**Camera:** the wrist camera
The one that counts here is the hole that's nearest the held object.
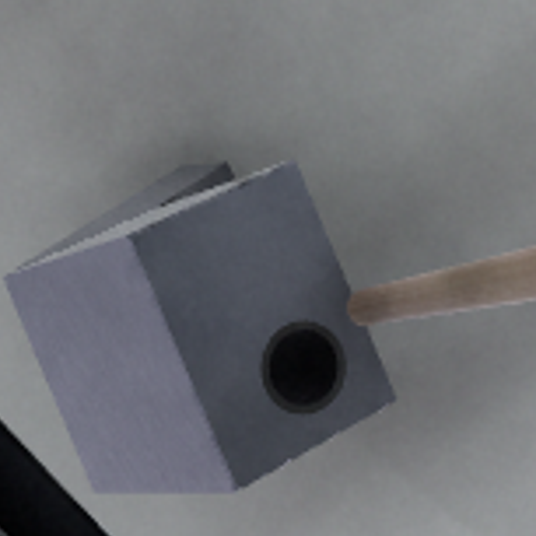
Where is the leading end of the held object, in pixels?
[362, 307]

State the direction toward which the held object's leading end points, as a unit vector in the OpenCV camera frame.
[-0.55, 0.24, 0.80]

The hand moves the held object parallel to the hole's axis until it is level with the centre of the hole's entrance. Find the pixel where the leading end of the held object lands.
[347, 310]

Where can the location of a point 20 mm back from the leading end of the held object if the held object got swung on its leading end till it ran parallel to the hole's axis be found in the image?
[432, 294]

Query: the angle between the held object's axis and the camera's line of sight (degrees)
26

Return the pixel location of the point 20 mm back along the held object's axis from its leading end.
[431, 293]

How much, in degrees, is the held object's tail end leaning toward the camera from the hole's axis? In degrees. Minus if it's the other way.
0

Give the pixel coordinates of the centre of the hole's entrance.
[303, 367]

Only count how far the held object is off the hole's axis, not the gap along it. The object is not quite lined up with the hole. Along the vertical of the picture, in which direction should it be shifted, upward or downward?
Downward

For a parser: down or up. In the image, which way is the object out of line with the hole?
up

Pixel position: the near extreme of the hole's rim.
[269, 373]

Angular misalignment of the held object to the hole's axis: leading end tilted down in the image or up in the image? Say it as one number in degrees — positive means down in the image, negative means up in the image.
0

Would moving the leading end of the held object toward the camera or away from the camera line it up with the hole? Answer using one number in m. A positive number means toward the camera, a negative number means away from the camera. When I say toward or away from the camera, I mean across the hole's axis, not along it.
+0.0073

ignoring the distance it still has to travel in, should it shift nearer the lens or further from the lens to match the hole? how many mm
nearer the lens, 7.3 mm
